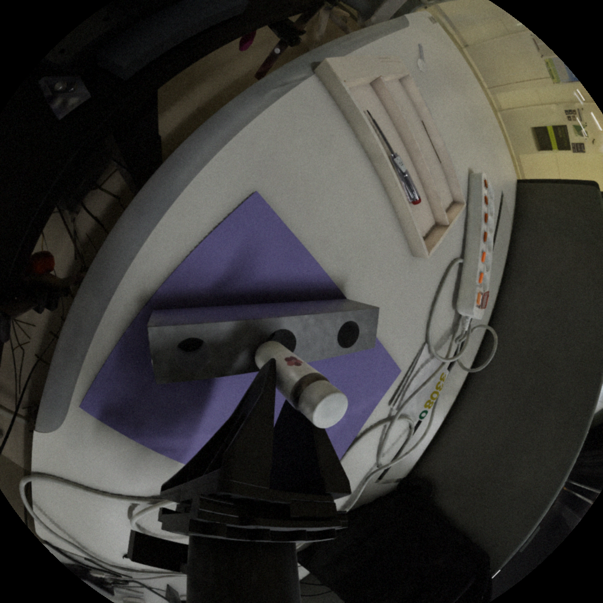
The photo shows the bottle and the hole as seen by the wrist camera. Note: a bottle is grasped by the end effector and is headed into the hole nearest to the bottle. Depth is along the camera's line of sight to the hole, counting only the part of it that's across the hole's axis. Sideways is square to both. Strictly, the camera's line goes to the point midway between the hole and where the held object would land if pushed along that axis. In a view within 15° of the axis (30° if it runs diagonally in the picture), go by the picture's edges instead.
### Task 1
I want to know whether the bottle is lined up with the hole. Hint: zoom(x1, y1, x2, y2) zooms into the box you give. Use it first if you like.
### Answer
zoom(190, 280, 350, 440)
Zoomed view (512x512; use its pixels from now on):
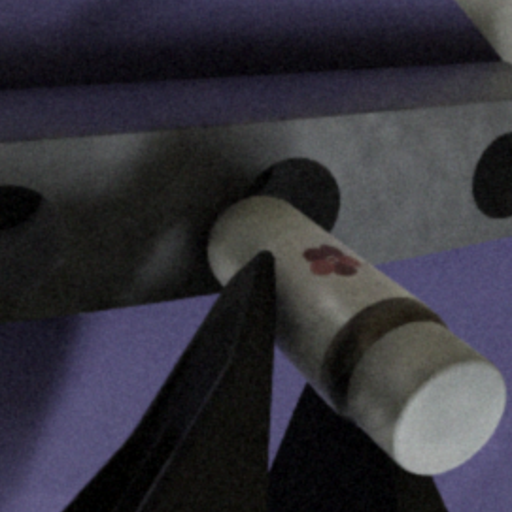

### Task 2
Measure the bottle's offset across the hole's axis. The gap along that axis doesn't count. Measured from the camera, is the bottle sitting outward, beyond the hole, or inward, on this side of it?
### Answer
Inward

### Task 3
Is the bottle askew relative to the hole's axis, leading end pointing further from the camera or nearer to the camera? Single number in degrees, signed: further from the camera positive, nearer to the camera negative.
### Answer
0

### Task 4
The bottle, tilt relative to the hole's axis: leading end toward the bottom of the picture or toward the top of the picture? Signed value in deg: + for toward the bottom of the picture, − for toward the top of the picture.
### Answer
0
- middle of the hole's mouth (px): (292, 209)
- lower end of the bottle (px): (253, 241)
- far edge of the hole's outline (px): (325, 238)
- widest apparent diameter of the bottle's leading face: 101 px
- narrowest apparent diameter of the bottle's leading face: 87 px
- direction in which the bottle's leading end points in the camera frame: [-0.49, -0.17, 0.86]
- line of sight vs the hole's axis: 32 degrees

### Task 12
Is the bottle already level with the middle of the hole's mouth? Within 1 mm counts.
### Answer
yes
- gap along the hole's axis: 1 mm
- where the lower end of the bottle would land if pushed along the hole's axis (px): (252, 240)
